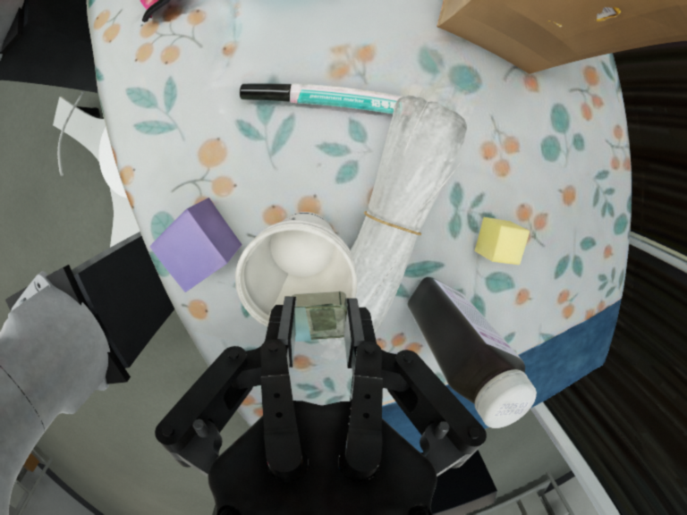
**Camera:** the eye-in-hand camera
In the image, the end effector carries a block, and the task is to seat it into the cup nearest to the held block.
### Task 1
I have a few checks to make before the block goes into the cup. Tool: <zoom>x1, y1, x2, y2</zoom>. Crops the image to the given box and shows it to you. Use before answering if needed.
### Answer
<zoom>150, 160, 410, 420</zoom>
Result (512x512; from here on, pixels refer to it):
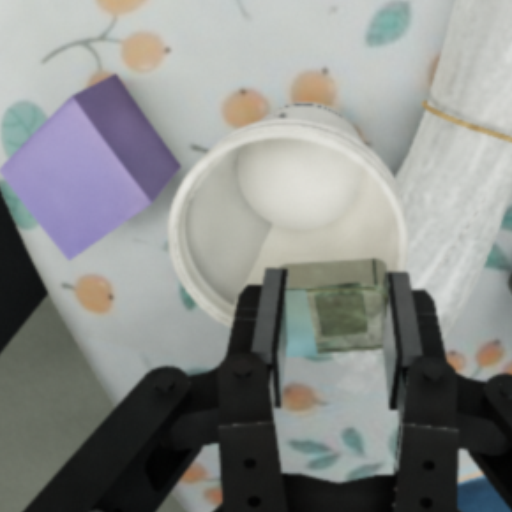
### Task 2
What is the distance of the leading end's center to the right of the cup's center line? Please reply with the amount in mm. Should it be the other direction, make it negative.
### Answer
16
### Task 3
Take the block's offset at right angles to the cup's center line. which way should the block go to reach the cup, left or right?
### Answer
left
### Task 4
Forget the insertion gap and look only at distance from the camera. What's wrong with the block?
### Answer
Too far from the camera.
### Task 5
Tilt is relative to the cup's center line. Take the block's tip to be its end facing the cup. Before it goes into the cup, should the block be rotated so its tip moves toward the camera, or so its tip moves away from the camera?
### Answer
It should be rotated so its tip moves away from the camera.
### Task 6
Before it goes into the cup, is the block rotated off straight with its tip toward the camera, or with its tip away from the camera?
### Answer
It's rotated with its tip toward the camera.
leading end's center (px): (335, 292)
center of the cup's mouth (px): (287, 248)
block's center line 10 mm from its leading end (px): (334, 313)
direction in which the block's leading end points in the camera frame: [-0.05, -0.49, 0.87]
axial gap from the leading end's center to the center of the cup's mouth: 4 mm
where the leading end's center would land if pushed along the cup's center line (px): (335, 285)
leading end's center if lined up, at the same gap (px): (286, 254)
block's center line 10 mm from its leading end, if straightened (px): (335, 308)
